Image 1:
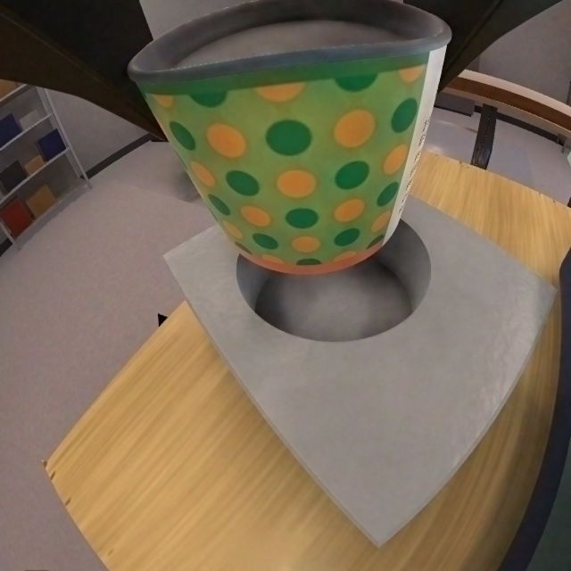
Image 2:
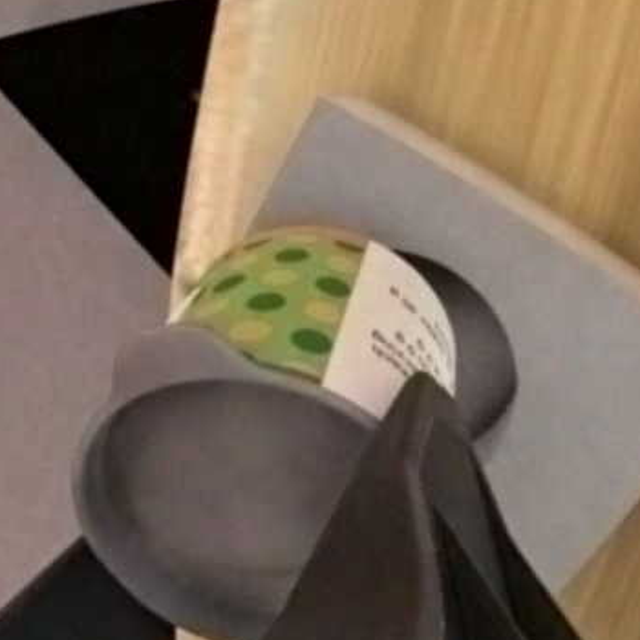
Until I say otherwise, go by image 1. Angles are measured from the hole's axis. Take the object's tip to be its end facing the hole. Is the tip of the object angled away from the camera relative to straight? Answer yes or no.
yes

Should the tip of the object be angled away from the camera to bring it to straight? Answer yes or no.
no

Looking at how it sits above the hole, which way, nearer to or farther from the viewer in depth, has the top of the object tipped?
Toward the viewer

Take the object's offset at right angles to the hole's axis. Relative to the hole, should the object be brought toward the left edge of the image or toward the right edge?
It should be brought toward the right edge.

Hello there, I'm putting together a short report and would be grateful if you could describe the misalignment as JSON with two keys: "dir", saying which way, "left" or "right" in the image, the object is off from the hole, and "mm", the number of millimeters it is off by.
{"dir": "left", "mm": 7}

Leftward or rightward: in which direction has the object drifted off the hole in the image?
Leftward

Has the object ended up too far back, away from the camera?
Yes

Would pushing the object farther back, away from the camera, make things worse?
Yes

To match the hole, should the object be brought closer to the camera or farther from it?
Closer
